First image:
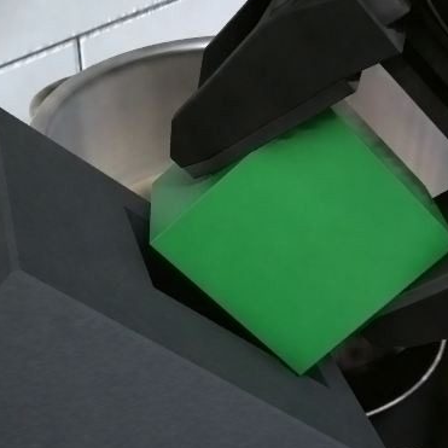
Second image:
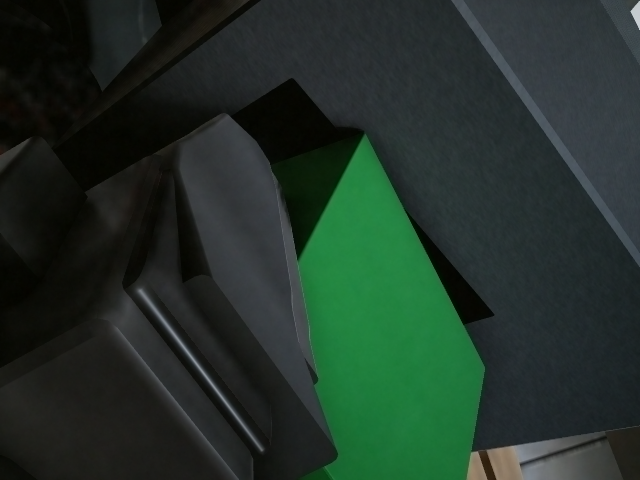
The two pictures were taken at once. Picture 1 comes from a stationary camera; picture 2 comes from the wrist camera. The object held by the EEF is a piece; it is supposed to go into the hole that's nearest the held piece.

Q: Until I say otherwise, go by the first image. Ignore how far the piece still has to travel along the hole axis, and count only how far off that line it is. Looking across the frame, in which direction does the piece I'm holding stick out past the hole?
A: To the left.
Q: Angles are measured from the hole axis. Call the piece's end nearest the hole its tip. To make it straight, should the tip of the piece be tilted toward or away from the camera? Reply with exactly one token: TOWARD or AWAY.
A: TOWARD
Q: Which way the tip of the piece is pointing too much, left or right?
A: It points too much to the left.
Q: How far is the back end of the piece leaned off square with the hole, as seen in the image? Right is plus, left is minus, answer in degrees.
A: 8°
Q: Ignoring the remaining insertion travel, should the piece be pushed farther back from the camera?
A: Yes.
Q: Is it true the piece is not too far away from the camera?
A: Yes
